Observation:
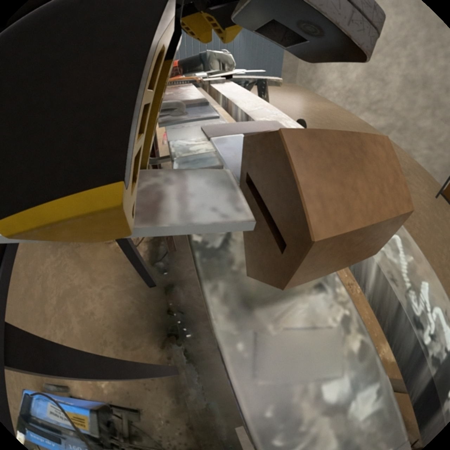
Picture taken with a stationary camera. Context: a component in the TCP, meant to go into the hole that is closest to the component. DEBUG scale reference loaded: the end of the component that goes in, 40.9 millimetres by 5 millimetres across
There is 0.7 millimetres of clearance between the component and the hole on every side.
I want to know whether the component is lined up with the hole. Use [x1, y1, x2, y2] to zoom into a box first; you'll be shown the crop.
[120, 100, 360, 340]
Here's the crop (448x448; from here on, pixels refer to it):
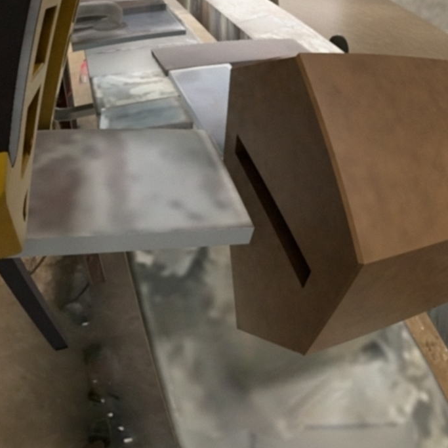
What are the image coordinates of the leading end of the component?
[227, 178]
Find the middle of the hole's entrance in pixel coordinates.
[266, 200]
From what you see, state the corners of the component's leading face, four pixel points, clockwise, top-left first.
[208, 129], [258, 226], [252, 244], [205, 144]
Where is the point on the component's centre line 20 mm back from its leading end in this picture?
[145, 179]
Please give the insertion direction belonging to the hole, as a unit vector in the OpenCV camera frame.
[0.97, -0.18, 0.17]
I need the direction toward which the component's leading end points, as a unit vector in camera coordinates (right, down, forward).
[0.96, -0.05, 0.27]
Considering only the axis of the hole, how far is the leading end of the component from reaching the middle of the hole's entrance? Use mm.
4.7 mm
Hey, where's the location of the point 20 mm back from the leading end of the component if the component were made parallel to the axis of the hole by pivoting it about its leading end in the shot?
[145, 191]
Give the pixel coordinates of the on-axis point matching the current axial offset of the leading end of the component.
[246, 204]
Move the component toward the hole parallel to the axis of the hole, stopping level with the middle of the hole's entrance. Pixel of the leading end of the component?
[245, 175]
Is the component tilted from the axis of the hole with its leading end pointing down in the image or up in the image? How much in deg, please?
down, 8°
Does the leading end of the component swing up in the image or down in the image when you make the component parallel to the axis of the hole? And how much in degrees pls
up, 8°
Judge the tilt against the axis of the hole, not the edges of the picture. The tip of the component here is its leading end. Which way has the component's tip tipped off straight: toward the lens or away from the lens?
Away from the lens, by 5°.
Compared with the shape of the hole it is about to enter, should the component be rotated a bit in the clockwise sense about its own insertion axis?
Yes
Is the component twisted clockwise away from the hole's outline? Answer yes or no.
No
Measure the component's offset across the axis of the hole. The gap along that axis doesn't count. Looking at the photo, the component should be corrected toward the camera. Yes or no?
Yes
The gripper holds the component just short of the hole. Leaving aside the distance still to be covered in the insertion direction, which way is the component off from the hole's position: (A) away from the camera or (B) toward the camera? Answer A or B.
A
